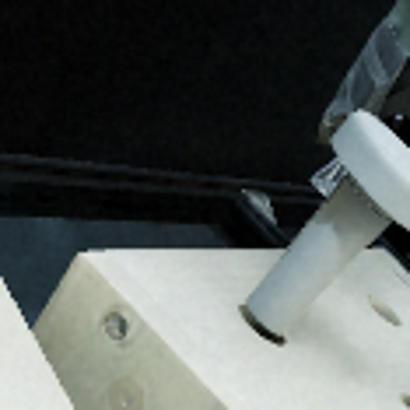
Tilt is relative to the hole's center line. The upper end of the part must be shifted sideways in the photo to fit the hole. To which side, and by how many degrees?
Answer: Left, 4°
